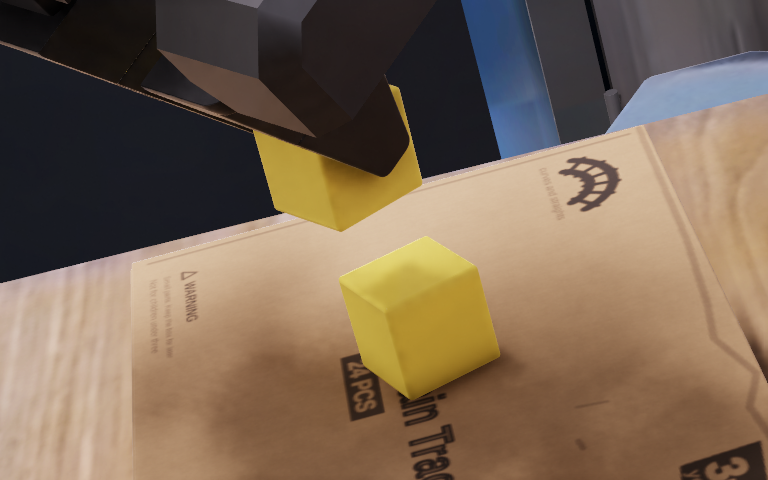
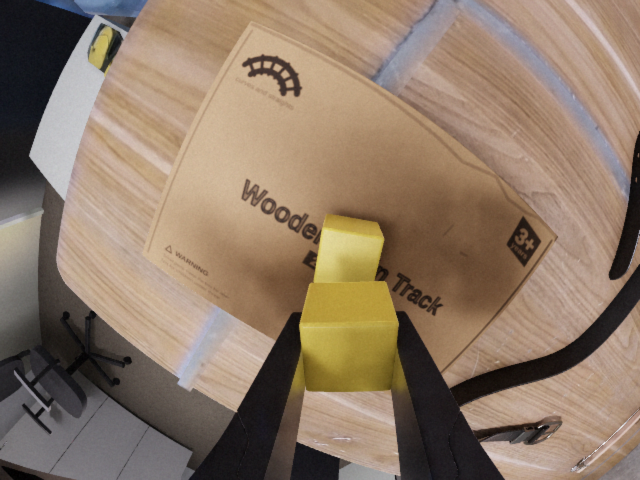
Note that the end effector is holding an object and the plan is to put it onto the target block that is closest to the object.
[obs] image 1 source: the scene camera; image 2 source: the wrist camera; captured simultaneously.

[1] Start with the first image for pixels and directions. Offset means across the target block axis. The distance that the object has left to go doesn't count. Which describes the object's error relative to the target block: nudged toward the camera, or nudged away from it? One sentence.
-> It's nudged toward the camera.
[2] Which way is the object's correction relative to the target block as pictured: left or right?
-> Right
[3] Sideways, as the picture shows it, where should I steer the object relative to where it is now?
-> Further right
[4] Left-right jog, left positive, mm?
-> -8.2 mm
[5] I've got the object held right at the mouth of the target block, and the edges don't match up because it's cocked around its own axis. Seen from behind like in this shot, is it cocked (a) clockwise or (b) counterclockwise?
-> b
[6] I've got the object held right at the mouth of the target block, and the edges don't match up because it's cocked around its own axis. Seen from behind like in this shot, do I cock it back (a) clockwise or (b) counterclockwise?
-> a
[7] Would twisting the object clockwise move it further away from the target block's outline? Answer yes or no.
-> No
